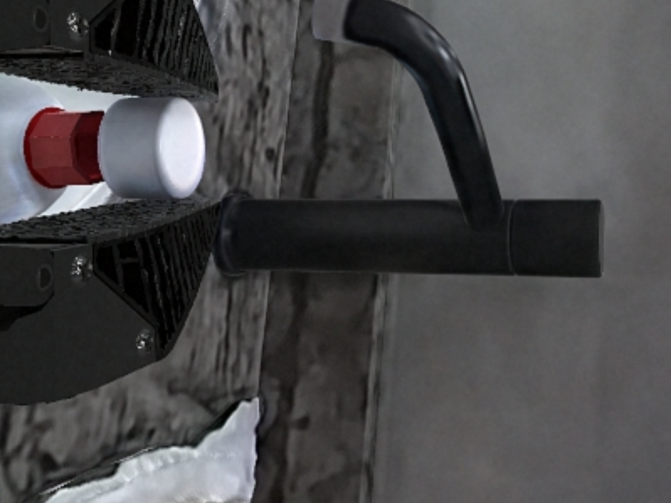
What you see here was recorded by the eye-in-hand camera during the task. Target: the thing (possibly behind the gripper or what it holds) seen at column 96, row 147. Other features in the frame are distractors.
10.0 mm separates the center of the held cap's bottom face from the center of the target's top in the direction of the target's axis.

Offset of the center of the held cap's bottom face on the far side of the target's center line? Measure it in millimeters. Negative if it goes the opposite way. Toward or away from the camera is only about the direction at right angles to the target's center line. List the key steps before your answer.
Leading end at [123, 148], target at [96, 147]
Gap along the axis ≈ 10.0 mm
Pushed straight on, it lands at [85, 149]
Its miss has a component of 11.2 px toward the camera
Scale that way ≈ 3.04 px/mm
Offset = 11.2 / 3.04 = 3.7 mm
=> -3.7

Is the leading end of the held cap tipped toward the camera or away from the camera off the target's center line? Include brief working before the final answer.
If it were straight, the held cap would be seen about 52° from end-on
It's seen about 61° from end-on
Its rear end leans 61 - 52 = 9° away from the camera, so its leading end points toward the camera
=> Toward

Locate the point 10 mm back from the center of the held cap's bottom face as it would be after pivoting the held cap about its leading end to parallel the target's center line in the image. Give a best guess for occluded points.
[161, 147]

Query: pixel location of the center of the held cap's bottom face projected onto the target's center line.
[133, 146]
